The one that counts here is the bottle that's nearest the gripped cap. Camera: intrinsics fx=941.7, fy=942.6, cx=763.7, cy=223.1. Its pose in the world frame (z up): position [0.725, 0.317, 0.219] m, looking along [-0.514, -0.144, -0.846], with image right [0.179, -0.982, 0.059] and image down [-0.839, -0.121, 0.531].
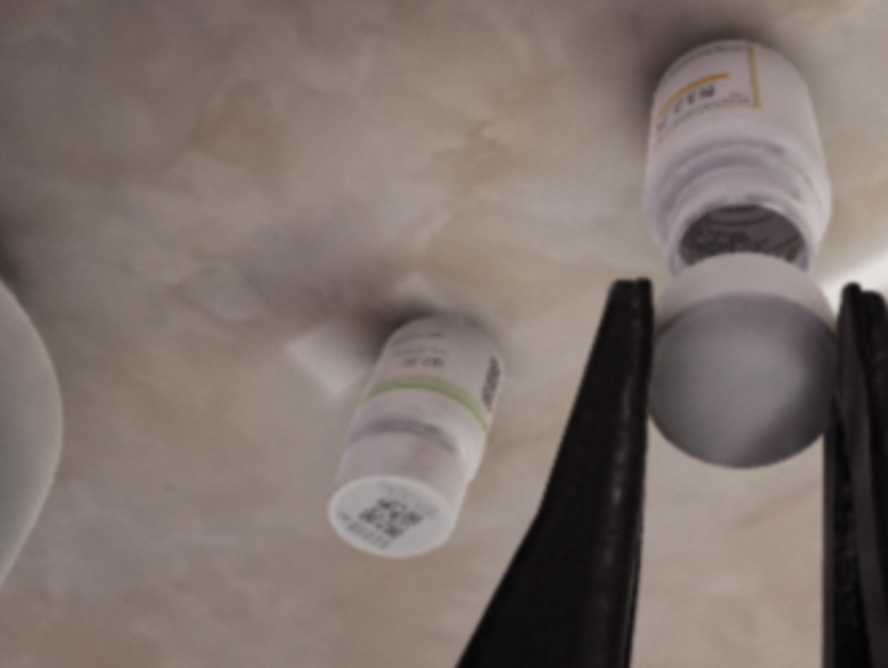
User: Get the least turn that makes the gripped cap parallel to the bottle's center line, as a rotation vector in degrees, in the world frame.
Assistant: [2, -10, 0]
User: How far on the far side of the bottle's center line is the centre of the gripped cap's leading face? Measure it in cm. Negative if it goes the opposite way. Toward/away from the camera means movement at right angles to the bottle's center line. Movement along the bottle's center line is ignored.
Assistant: 0.16
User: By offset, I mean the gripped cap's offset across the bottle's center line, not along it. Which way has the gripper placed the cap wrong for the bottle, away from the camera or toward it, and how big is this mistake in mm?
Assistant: Away from the camera, 1.6 mm.
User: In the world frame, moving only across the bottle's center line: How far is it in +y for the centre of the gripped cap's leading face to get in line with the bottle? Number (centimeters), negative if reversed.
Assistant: -0.05
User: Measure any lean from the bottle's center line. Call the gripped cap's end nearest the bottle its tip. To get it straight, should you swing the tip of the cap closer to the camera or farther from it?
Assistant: closer
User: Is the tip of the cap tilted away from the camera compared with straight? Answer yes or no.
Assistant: yes
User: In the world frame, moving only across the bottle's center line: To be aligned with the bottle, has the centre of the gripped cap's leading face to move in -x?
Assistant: no
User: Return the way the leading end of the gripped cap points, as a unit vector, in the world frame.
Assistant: [-0.17, -0.04, -0.98]
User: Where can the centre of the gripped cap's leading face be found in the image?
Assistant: x=741, y=339
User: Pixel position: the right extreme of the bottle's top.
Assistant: x=816, y=256
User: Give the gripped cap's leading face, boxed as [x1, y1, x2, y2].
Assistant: [645, 251, 836, 421]
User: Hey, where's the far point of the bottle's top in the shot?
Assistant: x=746, y=320
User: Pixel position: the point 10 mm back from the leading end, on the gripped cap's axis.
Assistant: x=743, y=374
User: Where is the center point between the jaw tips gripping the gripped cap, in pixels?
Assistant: x=747, y=309
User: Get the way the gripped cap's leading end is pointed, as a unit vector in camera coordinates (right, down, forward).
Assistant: [-0.05, -0.37, 0.93]
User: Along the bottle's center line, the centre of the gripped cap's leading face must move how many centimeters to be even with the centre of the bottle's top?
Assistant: 1.82 cm
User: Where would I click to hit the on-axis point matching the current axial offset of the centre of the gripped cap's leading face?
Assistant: x=747, y=330
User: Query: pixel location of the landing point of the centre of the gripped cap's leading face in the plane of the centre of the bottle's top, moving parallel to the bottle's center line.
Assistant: x=737, y=270
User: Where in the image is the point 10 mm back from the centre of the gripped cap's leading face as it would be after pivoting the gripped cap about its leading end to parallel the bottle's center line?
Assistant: x=744, y=384
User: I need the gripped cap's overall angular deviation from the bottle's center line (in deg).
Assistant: 10°
